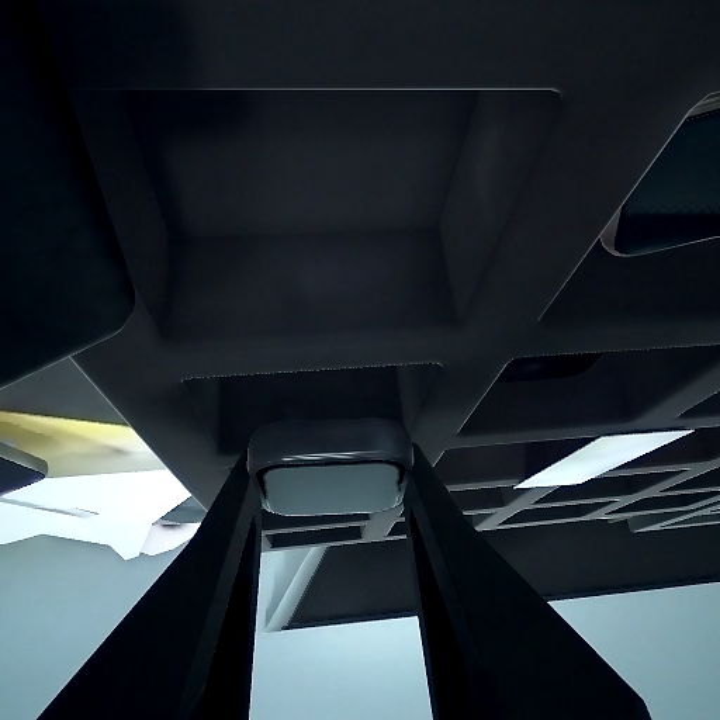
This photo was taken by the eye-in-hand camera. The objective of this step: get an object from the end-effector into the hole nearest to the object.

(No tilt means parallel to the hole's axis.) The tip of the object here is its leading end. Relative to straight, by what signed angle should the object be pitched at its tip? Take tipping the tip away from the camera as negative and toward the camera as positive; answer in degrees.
+5.1°

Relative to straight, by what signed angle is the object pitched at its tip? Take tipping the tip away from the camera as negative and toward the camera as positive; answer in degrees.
-5.1°

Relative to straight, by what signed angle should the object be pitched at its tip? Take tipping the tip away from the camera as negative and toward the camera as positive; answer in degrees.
+5.1°

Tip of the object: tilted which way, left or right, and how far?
3.0° to the right

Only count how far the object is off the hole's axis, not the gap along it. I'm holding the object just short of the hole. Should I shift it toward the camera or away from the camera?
I should shift it away from the camera.

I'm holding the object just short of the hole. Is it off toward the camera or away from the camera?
It's off toward the camera.

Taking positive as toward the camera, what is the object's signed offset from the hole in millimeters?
+10.3 mm

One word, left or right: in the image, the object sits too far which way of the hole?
right
